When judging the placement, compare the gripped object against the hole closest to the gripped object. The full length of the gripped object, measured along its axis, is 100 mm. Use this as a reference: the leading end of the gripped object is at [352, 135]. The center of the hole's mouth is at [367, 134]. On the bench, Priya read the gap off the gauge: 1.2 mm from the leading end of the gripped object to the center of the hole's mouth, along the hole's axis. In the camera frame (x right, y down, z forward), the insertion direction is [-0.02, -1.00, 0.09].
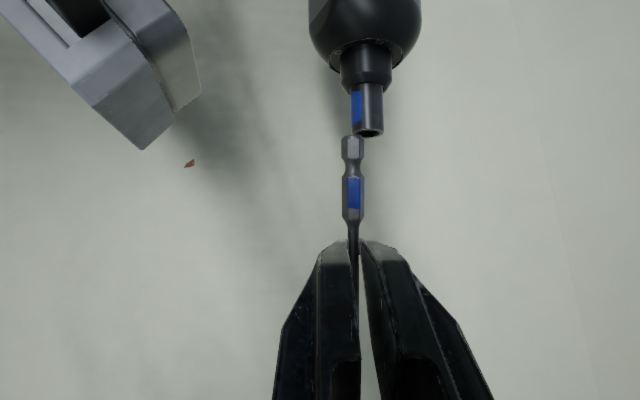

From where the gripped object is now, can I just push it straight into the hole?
Not yet. Swing the gripped object's rear end 13° toward the camera, pivoting on its leading end. Move the gripped object 4.7 mm right and 3.5 mm away from the camera. Then push it straight in.
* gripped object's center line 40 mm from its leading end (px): [353, 260]
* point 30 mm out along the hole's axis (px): [370, 228]
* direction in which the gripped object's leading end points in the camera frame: [-0.02, -0.99, -0.14]
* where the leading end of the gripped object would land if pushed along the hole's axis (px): [352, 131]
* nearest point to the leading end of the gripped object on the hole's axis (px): [367, 137]
